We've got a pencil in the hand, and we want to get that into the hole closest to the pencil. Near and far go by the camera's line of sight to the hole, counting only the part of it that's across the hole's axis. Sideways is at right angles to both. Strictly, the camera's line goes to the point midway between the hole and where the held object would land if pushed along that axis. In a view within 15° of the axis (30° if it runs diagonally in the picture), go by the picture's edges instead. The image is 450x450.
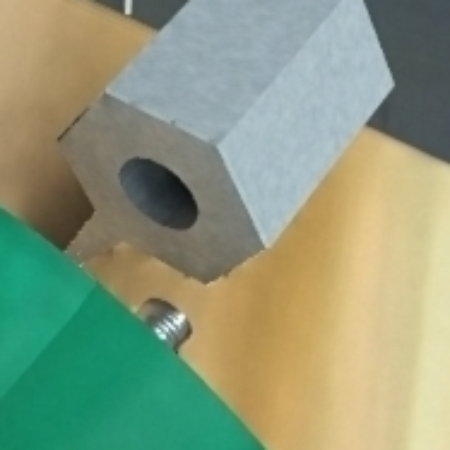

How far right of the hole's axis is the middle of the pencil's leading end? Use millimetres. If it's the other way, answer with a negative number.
11.6
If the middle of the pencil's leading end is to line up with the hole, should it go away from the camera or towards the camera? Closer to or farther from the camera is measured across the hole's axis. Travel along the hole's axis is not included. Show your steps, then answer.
Leading end at (167, 319), hole at (158, 193)
Gap along the axis ≈ 7.7 mm
Pushed straight in, it lands at (197, 281)
Its miss has a component of 42.2 px away from the camera
Scale that way ≈ 3.95 px/mm
Offset = 42.2 / 3.95 = 10.7 mm
=> towards
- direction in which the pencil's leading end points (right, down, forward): [0.56, -0.65, 0.51]
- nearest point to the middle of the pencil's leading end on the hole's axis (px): (125, 231)
